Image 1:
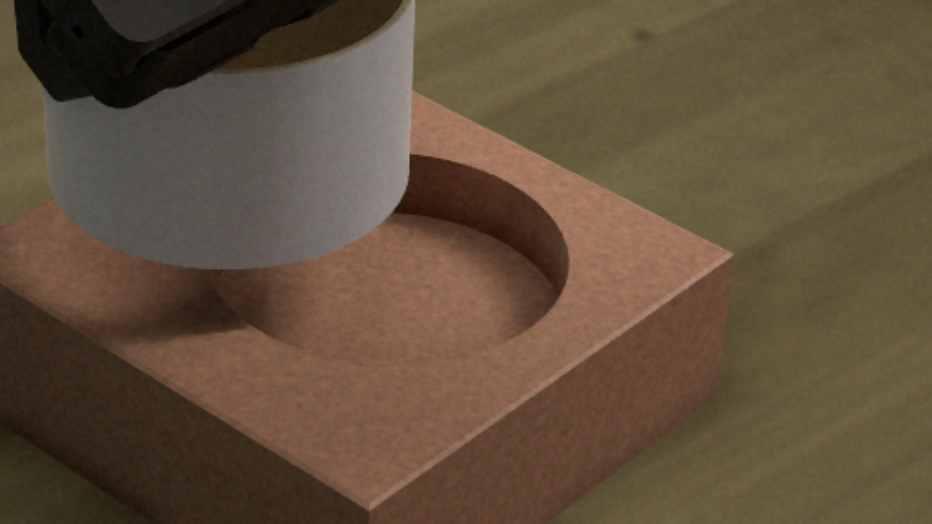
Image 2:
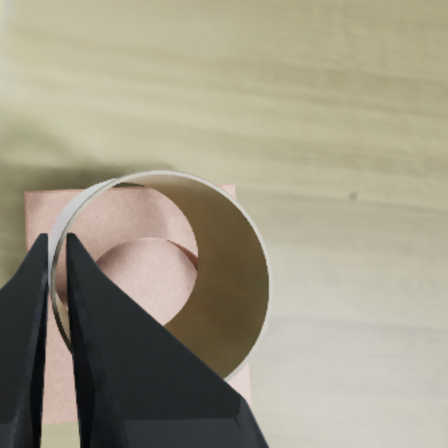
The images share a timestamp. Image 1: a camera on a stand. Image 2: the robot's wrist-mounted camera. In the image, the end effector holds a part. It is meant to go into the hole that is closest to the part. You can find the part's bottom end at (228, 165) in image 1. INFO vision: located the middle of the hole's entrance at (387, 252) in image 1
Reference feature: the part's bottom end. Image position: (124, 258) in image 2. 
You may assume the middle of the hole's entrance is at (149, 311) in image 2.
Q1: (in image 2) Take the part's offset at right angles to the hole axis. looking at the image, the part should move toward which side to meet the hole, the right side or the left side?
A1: the right side
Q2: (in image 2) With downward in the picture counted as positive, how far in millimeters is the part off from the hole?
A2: -32.2 mm
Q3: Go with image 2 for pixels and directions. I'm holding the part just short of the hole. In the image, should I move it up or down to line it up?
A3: down
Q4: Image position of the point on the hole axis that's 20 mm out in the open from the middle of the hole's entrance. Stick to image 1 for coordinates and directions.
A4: (390, 178)
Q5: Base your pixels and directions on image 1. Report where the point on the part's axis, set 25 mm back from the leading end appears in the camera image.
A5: (228, 69)
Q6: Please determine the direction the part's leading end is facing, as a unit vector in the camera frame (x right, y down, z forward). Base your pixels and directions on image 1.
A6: [-0.04, 0.82, 0.57]
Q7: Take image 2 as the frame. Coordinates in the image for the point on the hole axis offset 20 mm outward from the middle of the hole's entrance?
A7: (164, 326)
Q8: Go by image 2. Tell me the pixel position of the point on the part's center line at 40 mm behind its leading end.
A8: (155, 277)
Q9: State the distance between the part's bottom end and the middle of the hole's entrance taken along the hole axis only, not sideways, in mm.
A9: 15.7 mm
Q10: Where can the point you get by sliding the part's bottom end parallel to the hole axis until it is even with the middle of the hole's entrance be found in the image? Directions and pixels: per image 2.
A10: (116, 252)
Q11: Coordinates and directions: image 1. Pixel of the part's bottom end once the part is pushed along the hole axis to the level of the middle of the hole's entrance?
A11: (229, 223)
